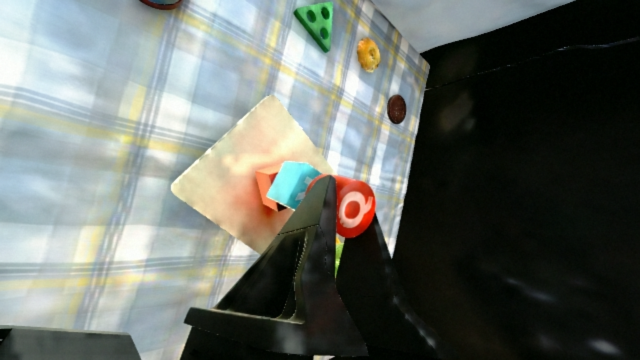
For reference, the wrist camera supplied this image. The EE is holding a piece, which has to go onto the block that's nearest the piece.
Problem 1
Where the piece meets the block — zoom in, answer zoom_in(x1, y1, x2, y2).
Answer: zoom_in(240, 140, 370, 270)
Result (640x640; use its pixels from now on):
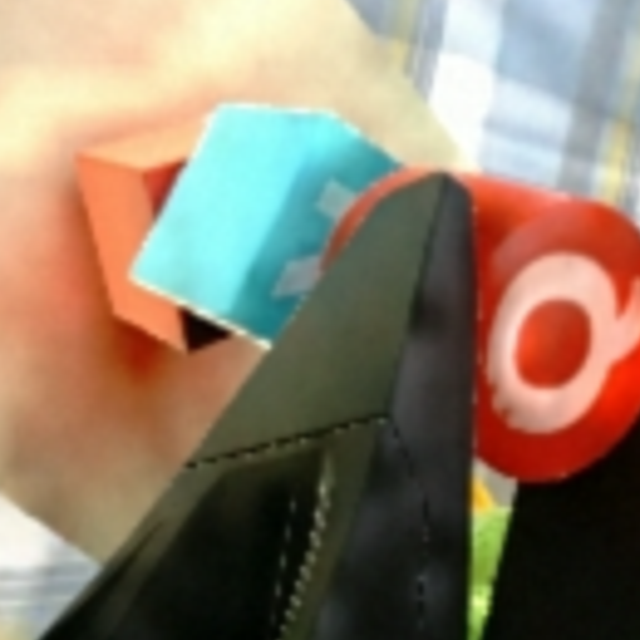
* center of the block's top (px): (358, 262)
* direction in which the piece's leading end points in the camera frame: [-0.55, -0.16, 0.82]
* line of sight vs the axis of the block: 35°
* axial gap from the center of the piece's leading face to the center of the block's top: 8.0 mm
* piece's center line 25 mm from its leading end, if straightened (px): (556, 325)
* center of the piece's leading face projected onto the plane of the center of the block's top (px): (380, 273)

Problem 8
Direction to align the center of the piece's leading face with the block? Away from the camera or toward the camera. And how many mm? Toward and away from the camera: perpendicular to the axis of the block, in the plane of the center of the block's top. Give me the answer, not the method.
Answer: toward, 4.0 mm

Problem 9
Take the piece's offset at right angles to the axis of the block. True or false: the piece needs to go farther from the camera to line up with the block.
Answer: False
